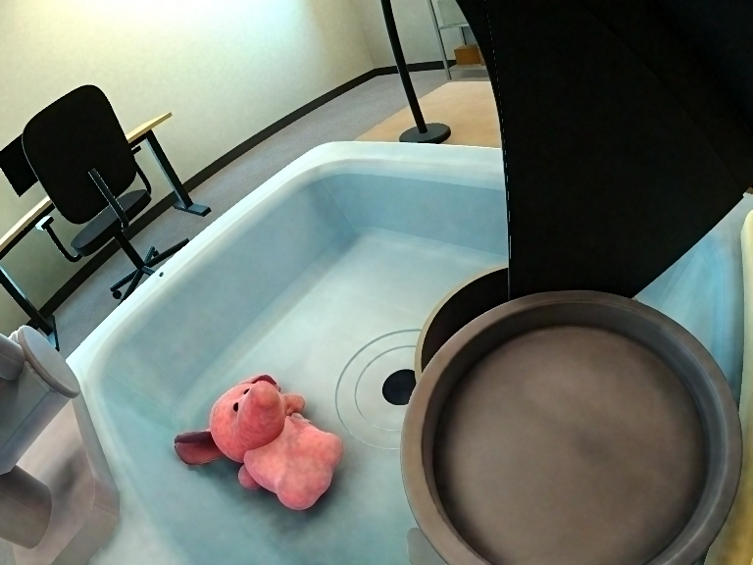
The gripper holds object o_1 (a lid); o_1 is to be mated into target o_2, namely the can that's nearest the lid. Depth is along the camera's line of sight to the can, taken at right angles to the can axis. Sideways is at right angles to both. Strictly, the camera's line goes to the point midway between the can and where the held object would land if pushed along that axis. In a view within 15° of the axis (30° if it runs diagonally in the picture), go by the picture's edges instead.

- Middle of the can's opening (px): (538, 345)
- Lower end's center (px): (576, 440)
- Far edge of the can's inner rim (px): (551, 264)
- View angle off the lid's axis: 26°
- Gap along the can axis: 4.6 mm
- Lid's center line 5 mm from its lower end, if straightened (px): (581, 430)
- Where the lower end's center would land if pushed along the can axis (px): (573, 449)
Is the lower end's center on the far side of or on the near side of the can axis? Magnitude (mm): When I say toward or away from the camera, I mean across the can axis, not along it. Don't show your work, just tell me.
Near side, 24.9 mm
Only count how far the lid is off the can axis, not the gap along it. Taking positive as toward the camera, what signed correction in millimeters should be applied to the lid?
-24.9 mm
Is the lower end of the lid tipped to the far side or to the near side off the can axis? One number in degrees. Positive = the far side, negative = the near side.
-2
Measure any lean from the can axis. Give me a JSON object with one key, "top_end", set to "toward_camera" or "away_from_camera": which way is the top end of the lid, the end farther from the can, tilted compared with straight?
{"top_end": "away_from_camera"}
